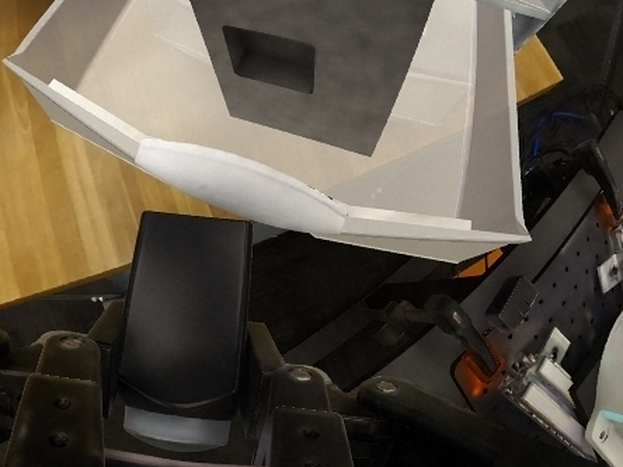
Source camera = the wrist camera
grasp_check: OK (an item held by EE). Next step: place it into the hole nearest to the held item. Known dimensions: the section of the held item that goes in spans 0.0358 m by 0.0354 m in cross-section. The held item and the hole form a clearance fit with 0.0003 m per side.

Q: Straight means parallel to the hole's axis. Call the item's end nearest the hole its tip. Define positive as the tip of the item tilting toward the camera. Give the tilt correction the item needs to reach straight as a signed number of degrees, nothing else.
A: 20

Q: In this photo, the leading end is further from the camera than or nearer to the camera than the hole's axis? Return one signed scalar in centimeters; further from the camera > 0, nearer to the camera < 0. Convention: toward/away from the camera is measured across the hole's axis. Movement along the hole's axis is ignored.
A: +0.03

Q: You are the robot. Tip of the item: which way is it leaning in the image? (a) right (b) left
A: b

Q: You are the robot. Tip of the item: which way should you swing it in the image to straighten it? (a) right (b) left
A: a

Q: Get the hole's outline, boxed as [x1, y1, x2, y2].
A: [220, 24, 315, 95]

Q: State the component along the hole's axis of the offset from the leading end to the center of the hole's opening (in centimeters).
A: 7.42

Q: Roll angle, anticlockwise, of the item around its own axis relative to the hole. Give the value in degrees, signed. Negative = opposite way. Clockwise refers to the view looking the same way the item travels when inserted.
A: -6

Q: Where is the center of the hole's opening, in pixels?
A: [270, 61]

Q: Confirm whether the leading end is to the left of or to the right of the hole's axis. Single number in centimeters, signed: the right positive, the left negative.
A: +0.01

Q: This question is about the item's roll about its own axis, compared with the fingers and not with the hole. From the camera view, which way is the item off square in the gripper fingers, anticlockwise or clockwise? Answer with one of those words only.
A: anticlockwise

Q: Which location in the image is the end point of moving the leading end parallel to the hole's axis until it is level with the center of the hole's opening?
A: [270, 61]

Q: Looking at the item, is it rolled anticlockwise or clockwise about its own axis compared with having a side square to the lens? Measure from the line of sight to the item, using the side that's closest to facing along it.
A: anticlockwise

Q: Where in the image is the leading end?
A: [199, 238]
